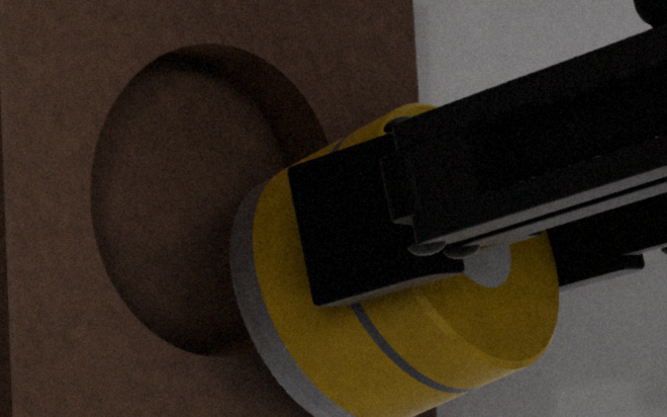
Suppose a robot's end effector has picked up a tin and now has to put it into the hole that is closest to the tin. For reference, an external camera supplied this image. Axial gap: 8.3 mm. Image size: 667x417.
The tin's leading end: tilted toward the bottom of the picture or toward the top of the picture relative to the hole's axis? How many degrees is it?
Down, 19 degrees
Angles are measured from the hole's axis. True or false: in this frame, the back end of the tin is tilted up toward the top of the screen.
True
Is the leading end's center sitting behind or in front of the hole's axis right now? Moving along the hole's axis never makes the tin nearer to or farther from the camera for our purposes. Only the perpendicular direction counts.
Behind
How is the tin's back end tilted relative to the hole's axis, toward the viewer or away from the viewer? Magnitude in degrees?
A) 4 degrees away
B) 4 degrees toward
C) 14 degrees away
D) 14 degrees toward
C
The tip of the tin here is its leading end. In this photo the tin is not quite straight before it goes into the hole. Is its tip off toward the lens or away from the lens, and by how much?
Toward the lens, 14°
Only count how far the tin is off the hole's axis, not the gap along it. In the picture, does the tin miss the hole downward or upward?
It misses downward in the picture.
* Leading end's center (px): [322, 304]
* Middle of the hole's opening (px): [219, 199]
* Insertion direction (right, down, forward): [-0.58, 0.12, 0.81]
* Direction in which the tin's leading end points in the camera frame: [-0.69, 0.43, 0.58]
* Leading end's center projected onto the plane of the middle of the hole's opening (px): [285, 305]
